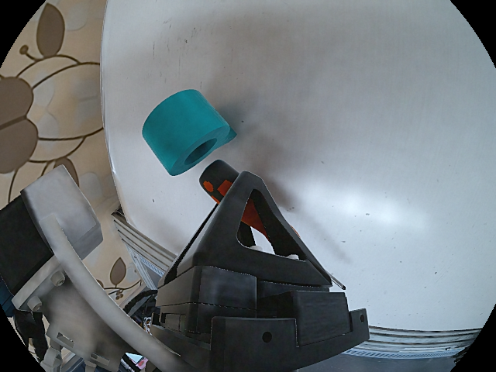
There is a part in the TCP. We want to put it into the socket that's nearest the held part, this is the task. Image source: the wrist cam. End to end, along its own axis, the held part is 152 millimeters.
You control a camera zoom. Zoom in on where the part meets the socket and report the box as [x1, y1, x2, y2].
[150, 110, 300, 260]
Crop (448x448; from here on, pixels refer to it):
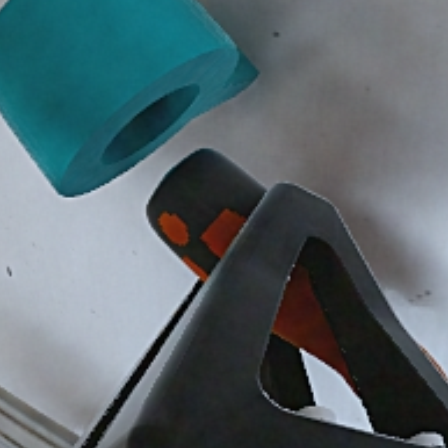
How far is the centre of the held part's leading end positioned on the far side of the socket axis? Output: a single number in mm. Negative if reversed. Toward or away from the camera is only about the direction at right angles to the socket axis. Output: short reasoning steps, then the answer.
Leading end at (169, 173), socket at (151, 125)
Gap along the axis ≈ 8.5 mm
Pushed straight in, it lands at (146, 144)
Its miss has a component of 12.2 px to the far side
Scale that way ≈ 1.07 px/mm
Offset = 12.2 / 1.07 = 11.4 mm
Final answer: 11.4
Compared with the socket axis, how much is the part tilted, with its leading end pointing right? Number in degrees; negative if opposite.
-8
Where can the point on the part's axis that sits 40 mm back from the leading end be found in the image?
(302, 294)
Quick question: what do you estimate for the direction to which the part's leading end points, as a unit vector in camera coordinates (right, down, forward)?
[-0.74, -0.67, -0.06]
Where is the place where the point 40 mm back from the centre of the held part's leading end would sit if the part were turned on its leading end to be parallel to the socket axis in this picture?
(283, 312)
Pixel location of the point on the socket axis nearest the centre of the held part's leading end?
(176, 156)
